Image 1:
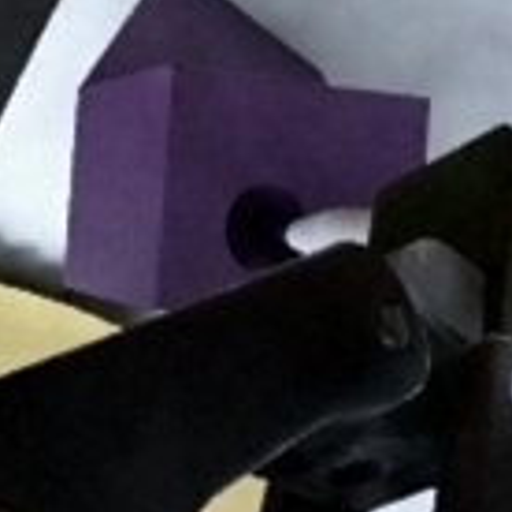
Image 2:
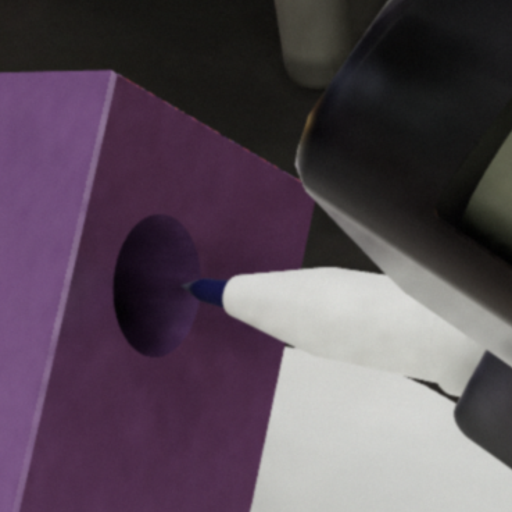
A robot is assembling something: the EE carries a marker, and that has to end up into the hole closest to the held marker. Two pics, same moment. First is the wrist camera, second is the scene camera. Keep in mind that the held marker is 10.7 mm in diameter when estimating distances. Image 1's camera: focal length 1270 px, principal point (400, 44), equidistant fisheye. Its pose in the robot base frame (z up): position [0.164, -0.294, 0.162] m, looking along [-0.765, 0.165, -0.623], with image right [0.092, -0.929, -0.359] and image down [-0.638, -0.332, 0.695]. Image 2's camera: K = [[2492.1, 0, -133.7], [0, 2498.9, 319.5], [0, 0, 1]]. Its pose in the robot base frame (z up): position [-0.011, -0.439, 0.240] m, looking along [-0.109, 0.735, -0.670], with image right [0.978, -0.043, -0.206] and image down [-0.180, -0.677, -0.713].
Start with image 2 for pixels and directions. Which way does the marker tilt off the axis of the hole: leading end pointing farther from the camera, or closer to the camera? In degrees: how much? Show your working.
If it were straight, the marker would be seen about 53° from end-on
It's seen about 51° from end-on
Its tail end leans 53 - 51 = 2° closer to the camera, so its leading end points farther from the camera
Answer: 2° farther

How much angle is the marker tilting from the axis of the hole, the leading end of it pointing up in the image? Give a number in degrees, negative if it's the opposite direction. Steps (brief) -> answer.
Leading end at (180, 285)
30 mm back along its center line: (430, 331)
If it were straight, that would be at (440, 299)
The difference has a component of 32.1 px down in the image
At about 10.85 px/mm, that's 32.1 / 10.85 = 3.0 mm
Its tail end leans asin(3.0 / 30) = 6° that way, so its leading end points up in the image
Answer: +6

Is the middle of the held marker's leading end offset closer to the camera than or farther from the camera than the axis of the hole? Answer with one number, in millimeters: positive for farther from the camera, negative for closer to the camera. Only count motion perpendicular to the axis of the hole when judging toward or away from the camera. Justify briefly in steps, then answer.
Image 2: leading end at (180, 285), hole at (157, 285)
Image 1: leading end at (274, 232), hole at (267, 229)
Let g be the gap along the axis, d the offset away from image 2's camera, and s the offset downward in image 2
s ≈ -0.1 mm
In image 2 it looks 2.3 mm out along the axis: 0.79 g + 0.61 d = 2.3
In image 1 it looks 0.3 mm across the axis (down is positive): -0.97 d - 0.25 s = 0.3
Solving: g = 3.1 mm, d = -0.3 mm
Answer: -0.3
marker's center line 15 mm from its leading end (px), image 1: (326, 237)
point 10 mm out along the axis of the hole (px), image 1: (294, 231)
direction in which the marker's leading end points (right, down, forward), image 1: [-0.59, 0.07, 0.80]
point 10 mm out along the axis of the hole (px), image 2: (238, 290)
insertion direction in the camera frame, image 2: [-0.72, -0.05, 0.70]
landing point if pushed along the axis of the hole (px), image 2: (156, 284)
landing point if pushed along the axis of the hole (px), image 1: (266, 231)

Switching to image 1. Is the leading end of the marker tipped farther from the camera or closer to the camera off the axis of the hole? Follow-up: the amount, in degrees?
6° closer
